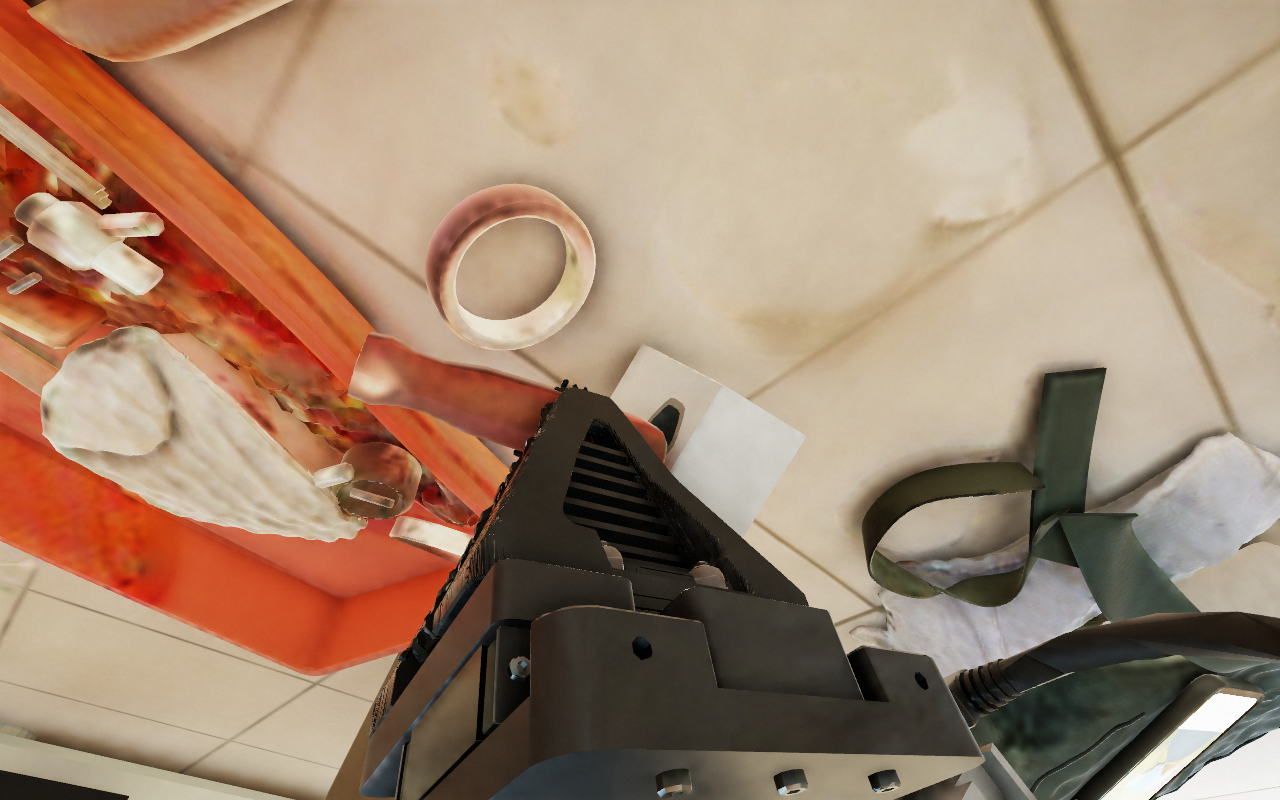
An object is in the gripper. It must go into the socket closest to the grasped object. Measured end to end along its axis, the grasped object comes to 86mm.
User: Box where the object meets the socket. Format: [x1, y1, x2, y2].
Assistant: [410, 280, 750, 620]
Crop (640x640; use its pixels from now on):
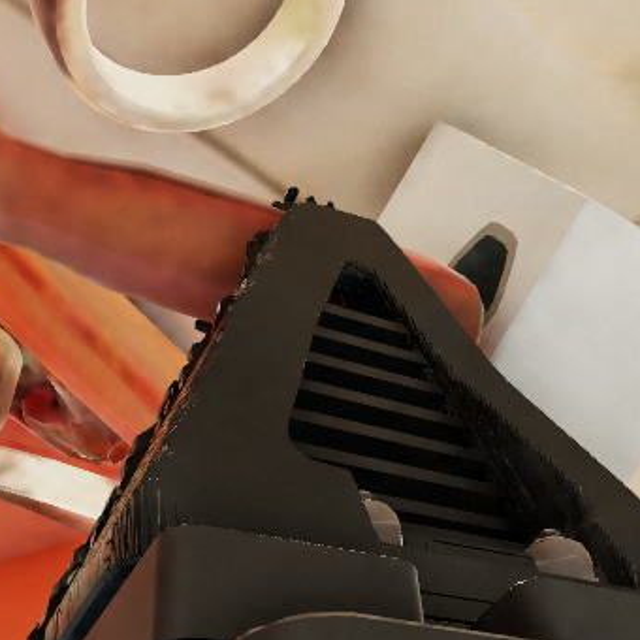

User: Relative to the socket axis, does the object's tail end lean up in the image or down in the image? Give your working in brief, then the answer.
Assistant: Leading end at (470, 332)
50 mm back along its center line: (167, 238)
If it were straight, that would be at (190, 184)
The difference has a component of 57.9 px down in the image
At about 7.09 px/mm, that's 57.9 / 7.09 = 8.2 mm
Its tail end leans asin(8.2 / 50) = 9° that way, so its leading end points up in the image
Answer: Down

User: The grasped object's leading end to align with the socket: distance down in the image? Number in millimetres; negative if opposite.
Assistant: -6.2

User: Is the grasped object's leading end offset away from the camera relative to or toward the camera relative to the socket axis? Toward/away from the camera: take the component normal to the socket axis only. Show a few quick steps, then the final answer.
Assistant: Leading end at (470, 332), socket at (468, 288)
Gap along the axis ≈ 1.3 mm
Pushed straight in, it lands at (476, 335)
Its miss has a component of 28.6 px toward the camera
Scale that way ≈ 2.64 px/mm
Offset = 28.6 / 2.64 = 10.8 mm
Answer: Toward
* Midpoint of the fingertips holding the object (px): (305, 256)
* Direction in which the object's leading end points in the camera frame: [0.87, 0.31, 0.39]
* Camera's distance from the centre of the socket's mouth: 17.7 cm
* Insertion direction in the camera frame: [0.81, 0.46, 0.37]
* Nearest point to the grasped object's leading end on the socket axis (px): (462, 285)
